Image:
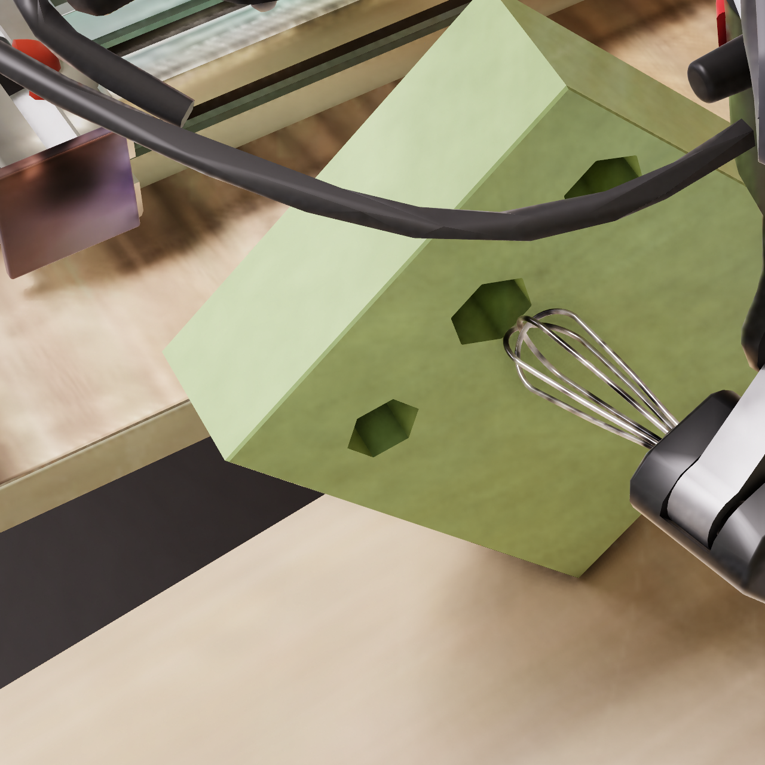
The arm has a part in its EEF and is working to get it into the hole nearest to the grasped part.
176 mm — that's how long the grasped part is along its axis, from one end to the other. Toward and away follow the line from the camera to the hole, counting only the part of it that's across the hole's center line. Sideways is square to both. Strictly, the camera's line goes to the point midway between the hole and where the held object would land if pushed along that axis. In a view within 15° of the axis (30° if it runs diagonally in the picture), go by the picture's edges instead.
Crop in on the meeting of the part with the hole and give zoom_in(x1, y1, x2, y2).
zoom_in(340, 250, 670, 580)
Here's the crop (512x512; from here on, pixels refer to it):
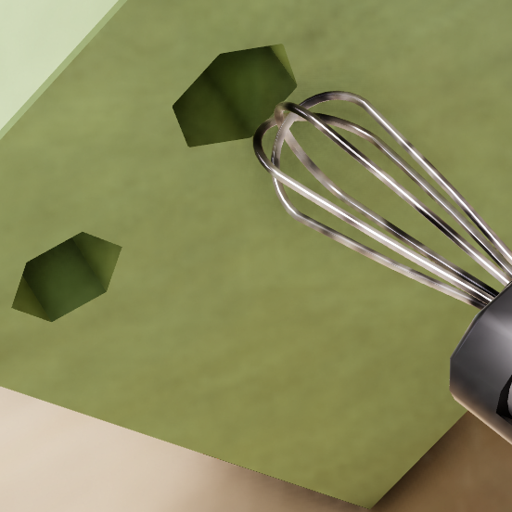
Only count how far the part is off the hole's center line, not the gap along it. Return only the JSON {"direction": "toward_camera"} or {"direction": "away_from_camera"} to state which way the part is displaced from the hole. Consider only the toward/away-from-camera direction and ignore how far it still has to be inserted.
{"direction": "away_from_camera"}
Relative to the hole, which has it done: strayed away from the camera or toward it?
away
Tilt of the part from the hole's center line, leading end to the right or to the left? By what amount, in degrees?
15° left
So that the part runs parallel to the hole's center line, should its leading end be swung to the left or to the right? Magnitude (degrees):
15° right
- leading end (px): (274, 117)
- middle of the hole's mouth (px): (235, 96)
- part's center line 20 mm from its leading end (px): (372, 191)
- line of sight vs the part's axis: 54°
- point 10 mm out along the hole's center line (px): (269, 145)
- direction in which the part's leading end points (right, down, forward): [-0.62, -0.50, 0.60]
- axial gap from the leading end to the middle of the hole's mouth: 4.9 mm
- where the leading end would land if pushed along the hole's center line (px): (257, 93)
